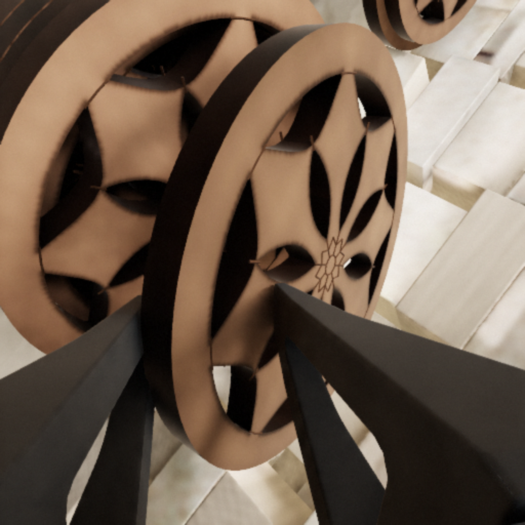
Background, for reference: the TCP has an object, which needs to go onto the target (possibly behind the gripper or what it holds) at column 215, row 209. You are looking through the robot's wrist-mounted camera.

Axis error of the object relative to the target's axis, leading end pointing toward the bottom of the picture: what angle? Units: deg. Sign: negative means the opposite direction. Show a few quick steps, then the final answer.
Leading end at (304, 257)
10 mm back along its center line: (331, 265)
If it were straight, that would be at (327, 273)
The difference has a component of 8.4 px toward the top of the picture
At about 3.08 px/mm, that's 8.4 / 3.08 = 2.7 mm
Its rear end leans asin(2.7 / 10) = 16° that way, so its leading end points toward the bottom of the picture
Answer: 16
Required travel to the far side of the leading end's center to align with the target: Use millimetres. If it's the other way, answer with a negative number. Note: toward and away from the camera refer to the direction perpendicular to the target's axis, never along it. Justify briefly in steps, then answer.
Leading end at (304, 257), target at (215, 209)
Gap along the axis ≈ 30.0 mm
Pushed straight on, it lands at (244, 215)
Its miss has a component of 27.3 px to the far side
Scale that way ≈ 1.68 px/mm
Offset = 27.3 / 1.68 = 16.2 mm
Answer: -16.2
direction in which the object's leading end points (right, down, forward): [-0.81, -0.27, 0.53]
